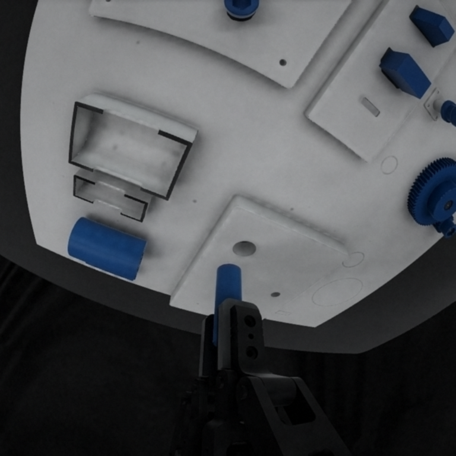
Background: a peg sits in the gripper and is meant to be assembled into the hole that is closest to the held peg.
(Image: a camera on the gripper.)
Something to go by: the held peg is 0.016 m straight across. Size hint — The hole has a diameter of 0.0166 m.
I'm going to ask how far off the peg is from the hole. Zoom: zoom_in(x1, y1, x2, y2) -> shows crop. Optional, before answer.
zoom_in(200, 220, 300, 320)
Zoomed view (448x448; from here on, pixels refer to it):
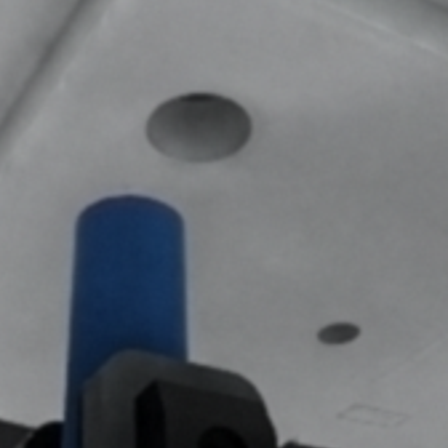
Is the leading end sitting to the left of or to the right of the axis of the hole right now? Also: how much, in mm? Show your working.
Leading end at [130, 226], hole at [198, 130]
Gap along the axis ≈ 20.7 mm
Pushed straight in, it lands at [132, 119]
Its miss has a component of 65.9 px left
Scale that way ≈ 6.31 px/mm
Offset = 65.9 / 6.31 = 10.4 mm
Answer: 10.4 mm left
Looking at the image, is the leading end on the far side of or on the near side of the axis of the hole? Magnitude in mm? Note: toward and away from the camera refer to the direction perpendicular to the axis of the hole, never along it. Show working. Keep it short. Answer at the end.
Leading end at [130, 226], hole at [198, 130]
Gap along the axis ≈ 20.7 mm
Pushed straight in, it lands at [132, 119]
Its miss has a component of 10.9 px to the near side
Scale that way ≈ 4.17 px/mm
Offset = 10.9 / 4.17 = 2.6 mm
Answer: 2.6 mm to the near side
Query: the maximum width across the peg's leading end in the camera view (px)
110
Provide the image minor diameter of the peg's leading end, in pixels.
65
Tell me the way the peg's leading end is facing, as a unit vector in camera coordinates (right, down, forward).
[0.02, -0.68, 0.73]
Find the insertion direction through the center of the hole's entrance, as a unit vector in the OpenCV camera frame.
[0.02, -0.69, 0.72]
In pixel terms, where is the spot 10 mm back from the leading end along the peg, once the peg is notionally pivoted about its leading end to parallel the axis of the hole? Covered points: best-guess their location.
[128, 284]
